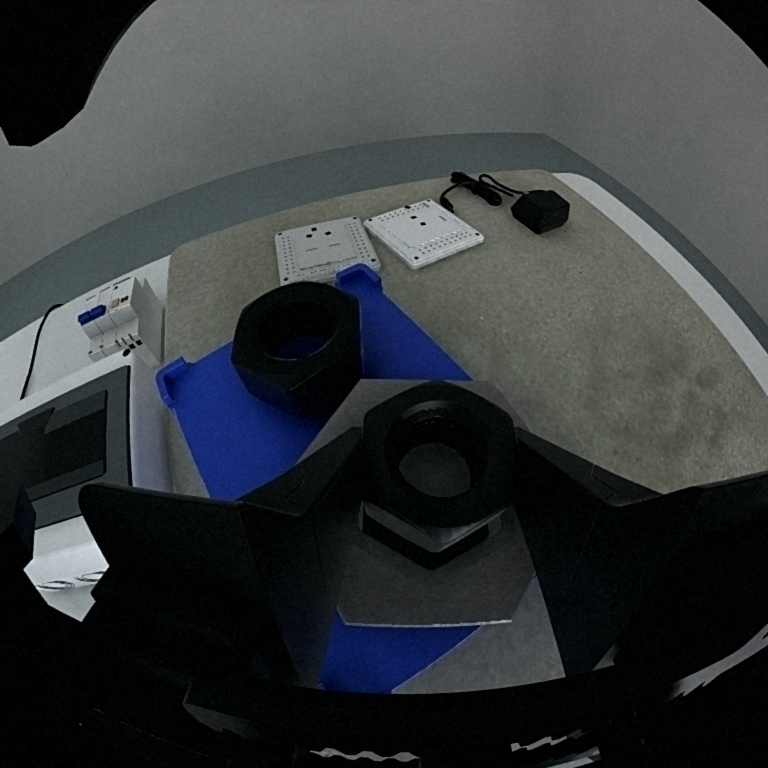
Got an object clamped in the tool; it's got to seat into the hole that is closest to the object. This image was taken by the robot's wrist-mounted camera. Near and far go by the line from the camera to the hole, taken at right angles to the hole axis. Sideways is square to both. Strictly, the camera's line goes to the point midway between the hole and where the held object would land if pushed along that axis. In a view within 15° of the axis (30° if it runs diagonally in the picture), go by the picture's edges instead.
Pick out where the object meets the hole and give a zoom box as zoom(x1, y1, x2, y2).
zoom(310, 290, 630, 610)
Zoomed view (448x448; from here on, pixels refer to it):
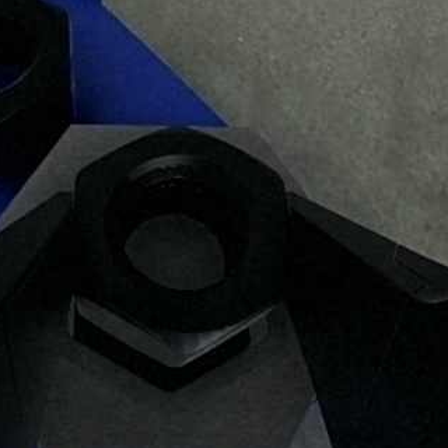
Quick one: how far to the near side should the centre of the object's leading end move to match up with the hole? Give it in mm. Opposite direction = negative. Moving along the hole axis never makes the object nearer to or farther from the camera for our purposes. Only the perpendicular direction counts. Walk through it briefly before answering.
Lower end at x=171, y=267, hole at x=168, y=282
Gap along the axis ≈ 0.8 mm
Pushed straight in, it lands at x=171, y=268
Its miss has a component of 13.9 px to the far side
Scale that way ≈ 4.12 px/mm
Offset = 13.9 / 4.12 = 3.4 mm
Answer: 3.4
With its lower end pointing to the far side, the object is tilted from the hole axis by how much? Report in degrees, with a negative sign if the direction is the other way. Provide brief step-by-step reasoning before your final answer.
If it were straight, the object would be seen about 19° from end-on
It's seen about 18° from end-on
Its top leans 19 - 18 = 1° to the near side, so its lower end points to the far side
Answer: 1
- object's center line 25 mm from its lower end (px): x=184, y=228
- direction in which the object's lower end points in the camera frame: [0.02, 0.53, 0.85]
